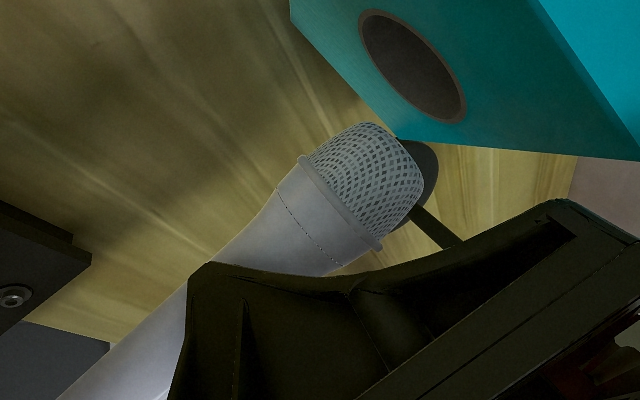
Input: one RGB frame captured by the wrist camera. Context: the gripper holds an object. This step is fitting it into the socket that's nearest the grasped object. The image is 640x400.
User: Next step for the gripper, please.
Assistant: Tilt the object's tail end 4° to the right, pivoting on its leading end. Move the object 19 mm to the left and 9 mm nearer to the camera. Then push it straight in.
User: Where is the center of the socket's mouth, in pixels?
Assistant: (408, 72)
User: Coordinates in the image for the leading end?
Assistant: (399, 150)
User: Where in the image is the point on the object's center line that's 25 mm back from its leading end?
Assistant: (352, 190)
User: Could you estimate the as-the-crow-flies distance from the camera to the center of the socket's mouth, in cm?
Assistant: 12.5 cm
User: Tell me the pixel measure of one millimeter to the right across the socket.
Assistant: 2.7
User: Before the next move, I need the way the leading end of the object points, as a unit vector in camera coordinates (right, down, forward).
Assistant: [0.75, -0.65, -0.09]
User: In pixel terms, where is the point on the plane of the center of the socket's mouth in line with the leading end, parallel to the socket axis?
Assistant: (436, 112)
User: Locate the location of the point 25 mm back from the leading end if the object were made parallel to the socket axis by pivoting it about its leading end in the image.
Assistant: (355, 193)
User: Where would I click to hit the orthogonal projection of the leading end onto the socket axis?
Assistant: (368, 113)
